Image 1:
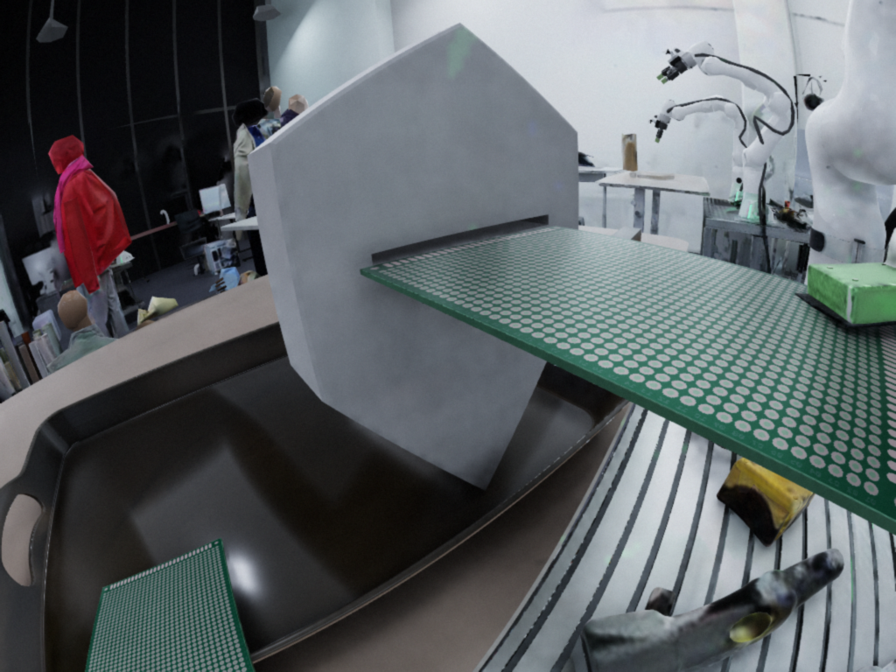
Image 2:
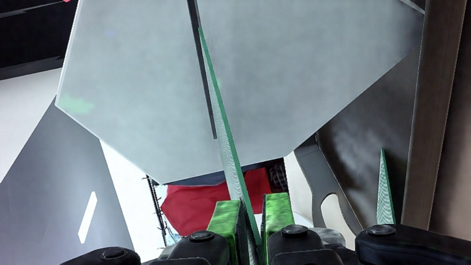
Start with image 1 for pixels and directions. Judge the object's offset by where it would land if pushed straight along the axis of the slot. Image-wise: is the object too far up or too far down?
Too far down
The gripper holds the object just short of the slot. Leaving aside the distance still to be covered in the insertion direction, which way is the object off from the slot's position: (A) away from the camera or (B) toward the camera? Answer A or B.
B
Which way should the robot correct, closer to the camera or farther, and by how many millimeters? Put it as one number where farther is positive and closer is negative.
+8.3 mm
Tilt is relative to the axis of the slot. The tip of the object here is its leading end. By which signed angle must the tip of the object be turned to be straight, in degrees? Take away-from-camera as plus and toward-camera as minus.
-4°
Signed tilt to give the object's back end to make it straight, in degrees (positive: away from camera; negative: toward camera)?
+4°
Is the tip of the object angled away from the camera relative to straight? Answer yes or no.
yes
